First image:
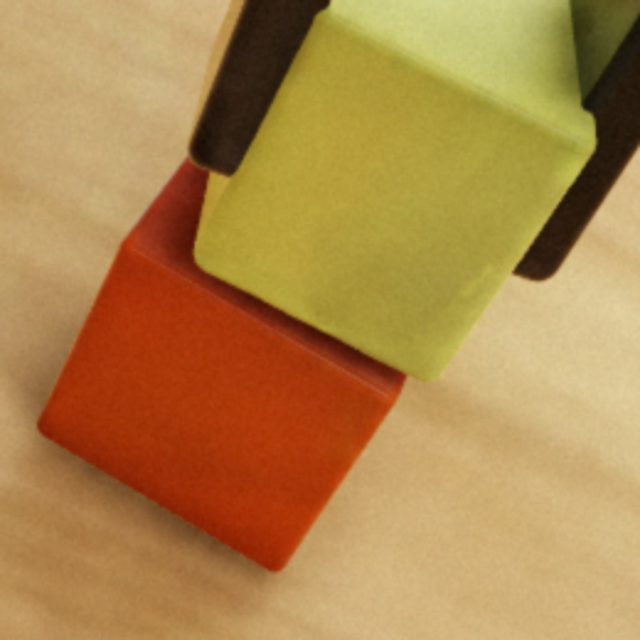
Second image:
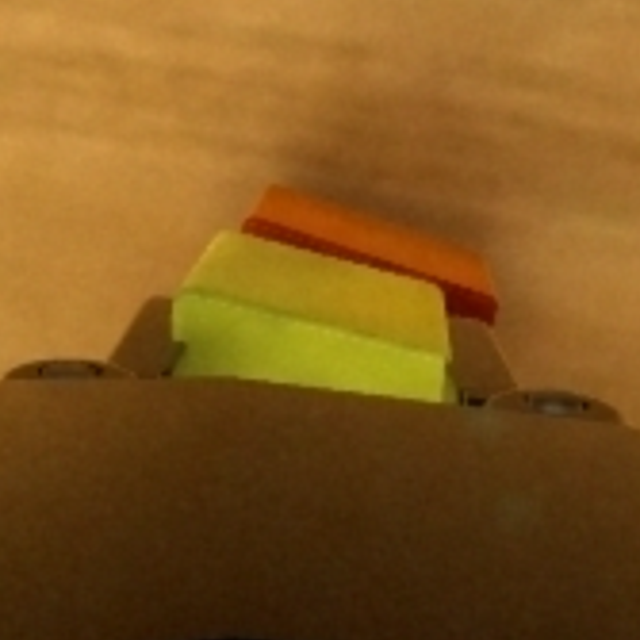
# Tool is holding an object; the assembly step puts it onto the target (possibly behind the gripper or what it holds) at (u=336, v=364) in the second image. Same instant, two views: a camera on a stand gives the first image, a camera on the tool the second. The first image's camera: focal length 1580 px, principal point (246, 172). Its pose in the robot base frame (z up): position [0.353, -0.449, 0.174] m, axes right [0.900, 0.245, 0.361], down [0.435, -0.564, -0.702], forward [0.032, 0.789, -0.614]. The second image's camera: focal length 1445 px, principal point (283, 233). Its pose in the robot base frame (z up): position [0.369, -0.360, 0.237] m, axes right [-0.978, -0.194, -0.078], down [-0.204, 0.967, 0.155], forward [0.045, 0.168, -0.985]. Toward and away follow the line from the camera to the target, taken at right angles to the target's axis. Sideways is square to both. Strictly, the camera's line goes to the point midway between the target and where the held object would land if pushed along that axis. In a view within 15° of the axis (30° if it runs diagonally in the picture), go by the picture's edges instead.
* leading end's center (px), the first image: (322, 241)
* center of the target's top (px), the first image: (303, 247)
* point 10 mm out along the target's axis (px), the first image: (339, 183)
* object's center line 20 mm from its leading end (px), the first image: (397, 104)
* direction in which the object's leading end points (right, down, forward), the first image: [-0.35, 0.72, 0.60]
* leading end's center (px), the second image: (322, 369)
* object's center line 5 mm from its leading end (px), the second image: (320, 381)
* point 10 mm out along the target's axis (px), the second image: (332, 385)
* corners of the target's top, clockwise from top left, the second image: (246, 211), (503, 301), (424, 513), (174, 425)
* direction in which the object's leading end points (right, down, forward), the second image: [0.07, -0.17, 0.98]
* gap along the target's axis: 1.4 mm
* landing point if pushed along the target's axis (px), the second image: (322, 366)
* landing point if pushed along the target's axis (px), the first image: (317, 250)
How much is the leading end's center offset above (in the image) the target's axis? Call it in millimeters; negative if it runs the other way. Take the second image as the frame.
-0.3
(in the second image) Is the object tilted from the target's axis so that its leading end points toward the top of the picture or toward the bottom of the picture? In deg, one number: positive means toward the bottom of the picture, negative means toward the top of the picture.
-1
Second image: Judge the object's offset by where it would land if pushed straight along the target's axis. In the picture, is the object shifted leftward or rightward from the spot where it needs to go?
It's shifted leftward.
